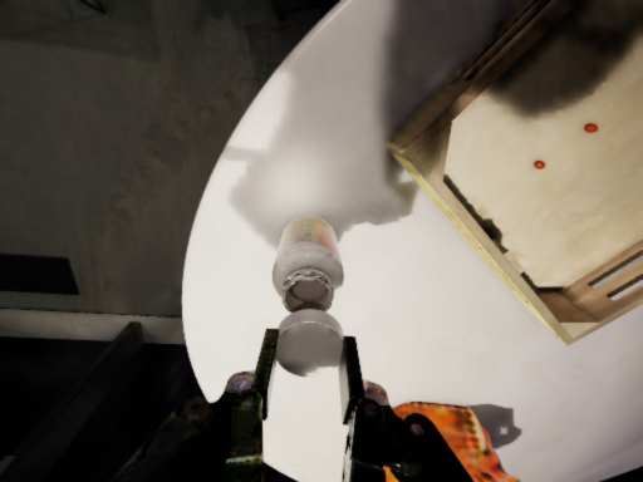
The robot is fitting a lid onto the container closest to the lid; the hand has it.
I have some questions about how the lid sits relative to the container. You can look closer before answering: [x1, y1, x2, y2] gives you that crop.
[240, 250, 370, 380]
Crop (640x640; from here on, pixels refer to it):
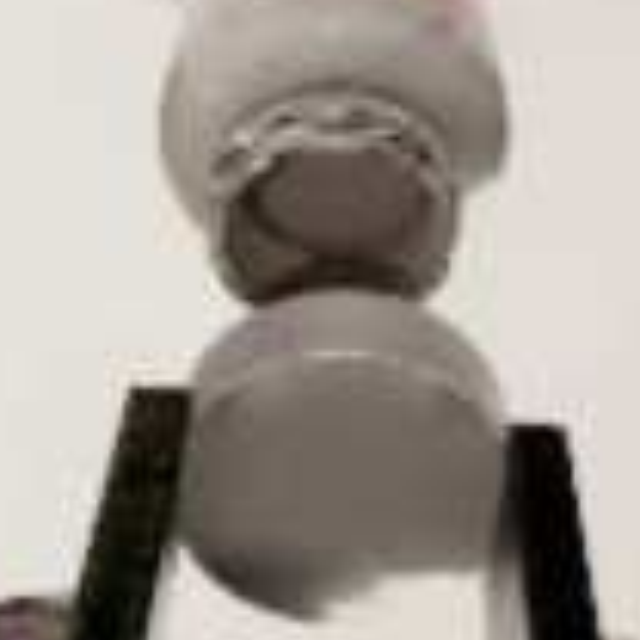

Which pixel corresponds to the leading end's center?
(343, 427)

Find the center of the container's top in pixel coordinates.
(332, 244)

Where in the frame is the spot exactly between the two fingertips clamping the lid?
(341, 461)

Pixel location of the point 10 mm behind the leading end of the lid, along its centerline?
(341, 489)

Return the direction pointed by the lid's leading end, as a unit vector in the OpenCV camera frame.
[-0.02, -0.36, 0.93]

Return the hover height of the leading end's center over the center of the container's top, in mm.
30.4

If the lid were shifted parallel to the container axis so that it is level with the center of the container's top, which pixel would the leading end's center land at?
(344, 265)

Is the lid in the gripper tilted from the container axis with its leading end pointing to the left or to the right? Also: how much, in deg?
1° right

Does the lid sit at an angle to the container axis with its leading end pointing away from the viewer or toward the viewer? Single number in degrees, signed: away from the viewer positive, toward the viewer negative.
+5

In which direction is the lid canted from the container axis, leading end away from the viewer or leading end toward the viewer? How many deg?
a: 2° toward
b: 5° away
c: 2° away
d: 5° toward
b

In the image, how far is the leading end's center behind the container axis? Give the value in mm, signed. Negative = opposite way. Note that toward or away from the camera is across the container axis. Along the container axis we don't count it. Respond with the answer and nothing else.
+3.6

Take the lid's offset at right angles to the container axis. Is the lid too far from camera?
Yes

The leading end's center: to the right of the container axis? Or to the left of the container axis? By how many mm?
1.7 mm right

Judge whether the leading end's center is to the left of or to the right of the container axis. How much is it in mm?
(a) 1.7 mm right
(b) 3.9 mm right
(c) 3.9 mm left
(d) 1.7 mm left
a

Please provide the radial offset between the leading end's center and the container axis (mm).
4.0
